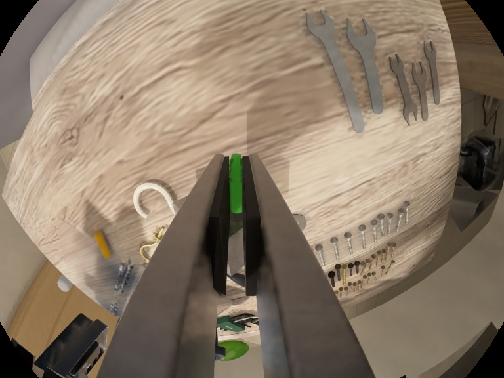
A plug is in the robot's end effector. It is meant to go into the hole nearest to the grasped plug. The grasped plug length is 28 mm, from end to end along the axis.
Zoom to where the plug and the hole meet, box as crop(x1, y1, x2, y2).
crop(200, 150, 300, 250)
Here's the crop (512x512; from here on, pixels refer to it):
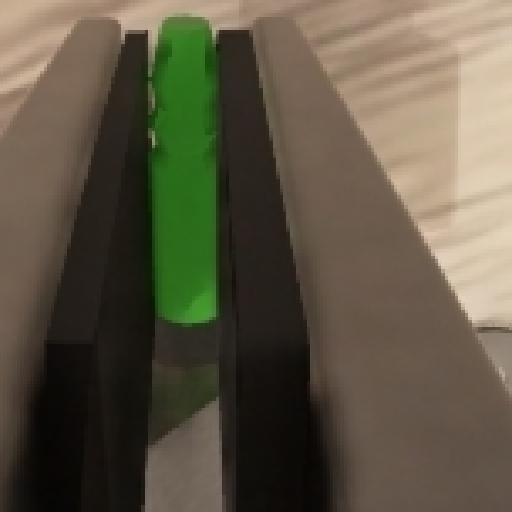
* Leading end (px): [189, 303]
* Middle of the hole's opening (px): [189, 339]
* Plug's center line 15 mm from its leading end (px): [186, 163]
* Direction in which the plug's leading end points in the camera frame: [-0.03, 0.87, 0.50]
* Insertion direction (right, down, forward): [0.05, 0.87, 0.49]
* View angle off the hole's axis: 53°
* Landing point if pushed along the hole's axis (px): [192, 338]
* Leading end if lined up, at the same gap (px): [185, 304]
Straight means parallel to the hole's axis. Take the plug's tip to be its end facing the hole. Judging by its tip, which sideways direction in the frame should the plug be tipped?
Right
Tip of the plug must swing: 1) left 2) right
2
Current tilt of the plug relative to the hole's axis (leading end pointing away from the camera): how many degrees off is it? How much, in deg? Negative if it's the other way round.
1
